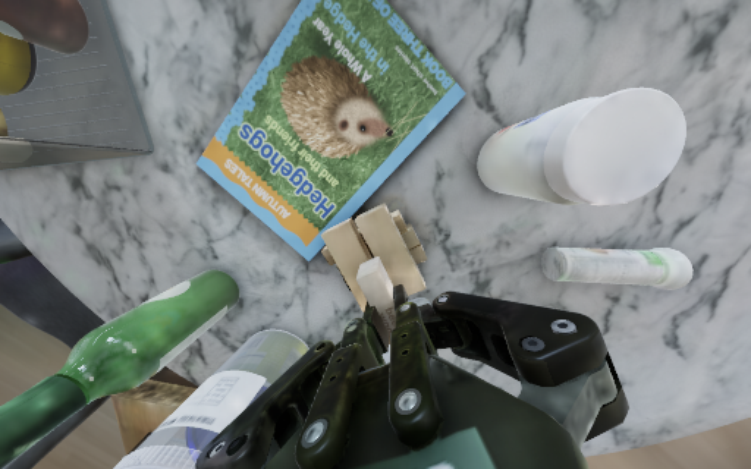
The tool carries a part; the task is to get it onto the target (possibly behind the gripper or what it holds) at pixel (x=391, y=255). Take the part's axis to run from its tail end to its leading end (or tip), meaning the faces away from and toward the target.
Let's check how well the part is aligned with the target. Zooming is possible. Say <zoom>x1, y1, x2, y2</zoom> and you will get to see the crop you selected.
<zoom>290, 200, 550, 460</zoom>
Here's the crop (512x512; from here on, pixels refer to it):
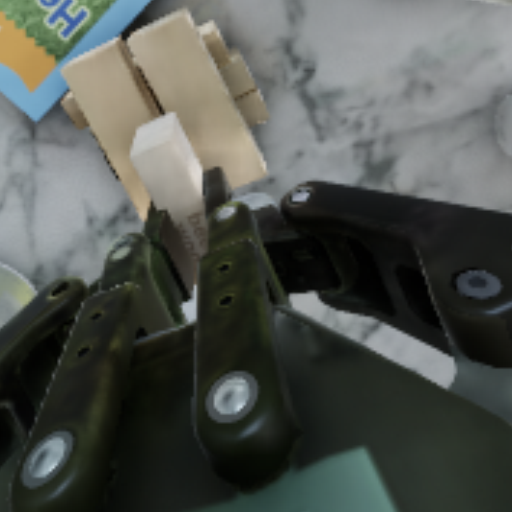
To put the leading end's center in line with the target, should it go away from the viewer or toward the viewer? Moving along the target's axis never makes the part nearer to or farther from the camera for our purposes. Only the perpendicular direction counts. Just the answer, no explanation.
Toward
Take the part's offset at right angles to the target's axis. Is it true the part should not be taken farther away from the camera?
Yes
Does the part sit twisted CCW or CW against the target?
It sits twisted 3° CW.
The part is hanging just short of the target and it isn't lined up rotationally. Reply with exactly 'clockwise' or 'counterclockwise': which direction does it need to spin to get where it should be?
counterclockwise
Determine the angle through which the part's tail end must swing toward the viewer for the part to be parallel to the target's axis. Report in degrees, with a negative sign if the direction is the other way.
-3
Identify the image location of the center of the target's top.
(199, 110)
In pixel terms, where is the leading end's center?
(197, 204)
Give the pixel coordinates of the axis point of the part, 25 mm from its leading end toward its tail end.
(198, 244)
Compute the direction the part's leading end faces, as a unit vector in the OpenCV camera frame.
[0.05, -0.21, 0.98]
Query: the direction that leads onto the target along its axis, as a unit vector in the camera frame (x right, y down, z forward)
[0.07, -0.27, 0.96]
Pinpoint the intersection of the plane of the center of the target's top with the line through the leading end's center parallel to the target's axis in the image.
(197, 181)
